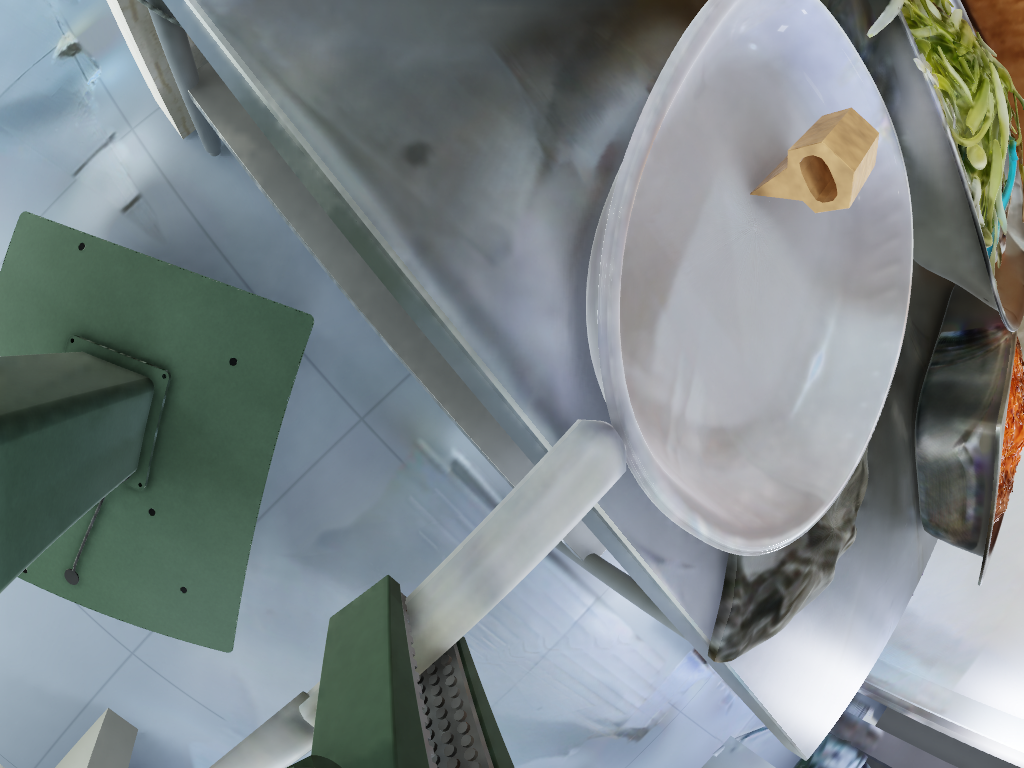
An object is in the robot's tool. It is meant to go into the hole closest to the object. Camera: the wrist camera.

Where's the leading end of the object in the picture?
[612, 434]
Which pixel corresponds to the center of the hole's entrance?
[818, 179]
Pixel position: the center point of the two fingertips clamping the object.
[399, 638]
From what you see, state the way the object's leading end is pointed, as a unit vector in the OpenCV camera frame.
[0.70, -0.66, 0.28]
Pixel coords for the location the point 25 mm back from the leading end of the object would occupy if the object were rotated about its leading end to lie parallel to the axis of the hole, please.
[554, 494]
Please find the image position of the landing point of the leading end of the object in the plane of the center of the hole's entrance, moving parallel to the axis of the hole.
[826, 180]
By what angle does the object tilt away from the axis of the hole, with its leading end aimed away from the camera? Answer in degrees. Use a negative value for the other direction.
1
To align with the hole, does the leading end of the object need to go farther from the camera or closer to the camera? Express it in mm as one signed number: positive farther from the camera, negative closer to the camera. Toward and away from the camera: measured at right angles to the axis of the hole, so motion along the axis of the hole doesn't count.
2.3
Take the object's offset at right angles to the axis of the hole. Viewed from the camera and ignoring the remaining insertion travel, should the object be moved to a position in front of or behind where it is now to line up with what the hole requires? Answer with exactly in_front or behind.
behind
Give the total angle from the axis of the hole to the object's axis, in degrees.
1
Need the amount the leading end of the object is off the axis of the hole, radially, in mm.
4.1
